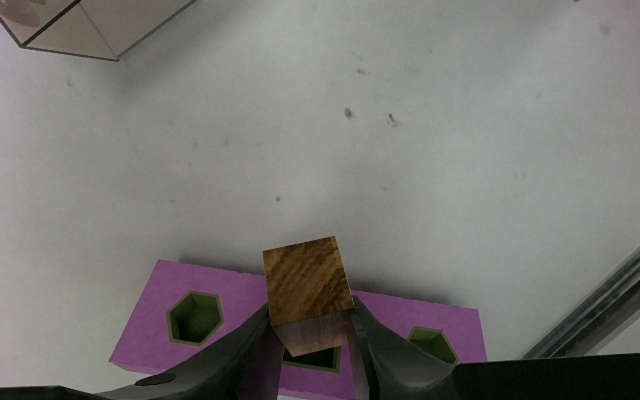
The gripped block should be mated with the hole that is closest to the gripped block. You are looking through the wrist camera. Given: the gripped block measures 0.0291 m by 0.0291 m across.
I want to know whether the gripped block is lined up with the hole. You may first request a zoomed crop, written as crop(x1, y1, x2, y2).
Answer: crop(220, 220, 400, 400)
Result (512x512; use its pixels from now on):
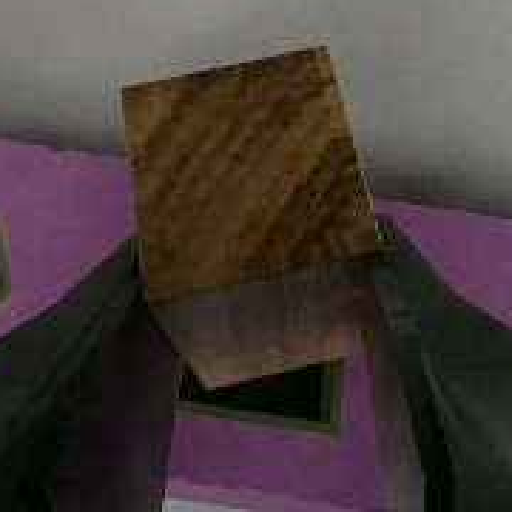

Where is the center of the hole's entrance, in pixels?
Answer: [262, 329]

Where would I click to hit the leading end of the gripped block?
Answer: [272, 285]

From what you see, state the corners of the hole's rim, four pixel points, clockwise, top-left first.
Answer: [201, 243], [343, 266], [329, 423], [173, 398]

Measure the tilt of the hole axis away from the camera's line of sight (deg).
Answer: 16°

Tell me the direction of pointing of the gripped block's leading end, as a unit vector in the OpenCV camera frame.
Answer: [0.05, 0.57, 0.82]

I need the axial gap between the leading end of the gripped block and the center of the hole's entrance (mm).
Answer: 26.8 mm

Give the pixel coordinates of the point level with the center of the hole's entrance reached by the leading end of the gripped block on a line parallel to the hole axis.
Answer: [261, 327]

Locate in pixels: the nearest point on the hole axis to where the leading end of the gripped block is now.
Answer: [273, 287]

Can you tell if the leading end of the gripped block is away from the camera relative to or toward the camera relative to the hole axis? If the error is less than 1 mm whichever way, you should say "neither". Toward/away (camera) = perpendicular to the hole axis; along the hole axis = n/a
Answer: neither

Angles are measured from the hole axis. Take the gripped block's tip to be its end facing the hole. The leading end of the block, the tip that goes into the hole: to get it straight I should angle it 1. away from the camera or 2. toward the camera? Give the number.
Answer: 2

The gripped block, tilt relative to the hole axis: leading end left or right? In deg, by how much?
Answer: right, 7°

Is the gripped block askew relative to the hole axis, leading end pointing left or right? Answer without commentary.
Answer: right

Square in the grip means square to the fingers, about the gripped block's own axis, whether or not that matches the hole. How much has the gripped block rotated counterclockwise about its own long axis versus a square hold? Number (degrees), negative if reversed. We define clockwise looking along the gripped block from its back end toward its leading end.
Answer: +10

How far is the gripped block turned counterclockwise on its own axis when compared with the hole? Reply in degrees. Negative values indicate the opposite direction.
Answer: +19

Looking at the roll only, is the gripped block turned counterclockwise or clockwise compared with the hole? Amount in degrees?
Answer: counterclockwise, 19°

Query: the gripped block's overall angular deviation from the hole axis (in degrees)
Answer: 9°
